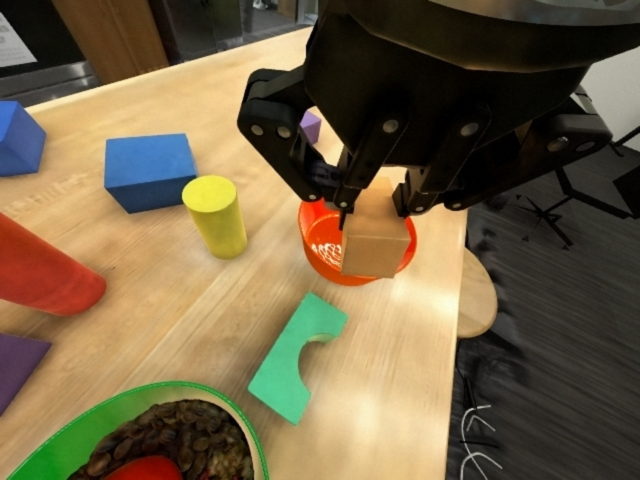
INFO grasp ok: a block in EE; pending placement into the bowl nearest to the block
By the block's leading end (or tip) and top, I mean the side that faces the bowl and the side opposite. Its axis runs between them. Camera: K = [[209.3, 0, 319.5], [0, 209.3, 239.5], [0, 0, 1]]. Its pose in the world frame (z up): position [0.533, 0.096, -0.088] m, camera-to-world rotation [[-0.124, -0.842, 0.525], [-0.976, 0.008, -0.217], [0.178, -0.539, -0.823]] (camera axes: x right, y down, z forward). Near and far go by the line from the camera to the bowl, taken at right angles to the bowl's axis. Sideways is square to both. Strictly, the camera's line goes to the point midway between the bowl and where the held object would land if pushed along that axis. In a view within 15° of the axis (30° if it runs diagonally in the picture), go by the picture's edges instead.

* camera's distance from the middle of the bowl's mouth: 20.9 cm

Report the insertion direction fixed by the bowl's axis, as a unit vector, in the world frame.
[0.00, 0.00, -1.00]
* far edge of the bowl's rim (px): (379, 189)
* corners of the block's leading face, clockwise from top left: (339, 211), (378, 214), (393, 279), (340, 275)
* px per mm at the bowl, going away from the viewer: 0.8
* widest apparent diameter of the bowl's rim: 121 px
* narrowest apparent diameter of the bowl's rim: 89 px

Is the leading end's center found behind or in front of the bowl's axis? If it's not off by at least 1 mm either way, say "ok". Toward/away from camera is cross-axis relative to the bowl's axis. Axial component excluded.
in front

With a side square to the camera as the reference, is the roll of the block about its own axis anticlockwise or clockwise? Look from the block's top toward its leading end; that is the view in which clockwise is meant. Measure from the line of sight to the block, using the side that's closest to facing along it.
anticlockwise
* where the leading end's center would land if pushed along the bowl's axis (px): (357, 248)
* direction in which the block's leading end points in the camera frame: [-0.03, 0.71, 0.70]

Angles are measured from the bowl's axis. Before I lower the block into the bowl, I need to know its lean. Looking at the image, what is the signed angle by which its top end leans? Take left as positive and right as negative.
13°
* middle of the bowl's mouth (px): (359, 221)

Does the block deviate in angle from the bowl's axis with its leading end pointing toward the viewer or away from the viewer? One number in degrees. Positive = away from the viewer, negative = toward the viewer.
-7

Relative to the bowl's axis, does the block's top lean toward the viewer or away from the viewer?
away

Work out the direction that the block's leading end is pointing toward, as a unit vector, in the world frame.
[-0.23, -0.11, -0.97]
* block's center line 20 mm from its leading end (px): (366, 221)
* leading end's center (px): (362, 240)

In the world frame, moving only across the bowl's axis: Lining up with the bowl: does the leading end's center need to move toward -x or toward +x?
+x

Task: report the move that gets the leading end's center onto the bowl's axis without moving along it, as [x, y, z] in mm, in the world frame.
[30.3, -9.4, 0.0]
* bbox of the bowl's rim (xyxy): [300, 180, 415, 276]
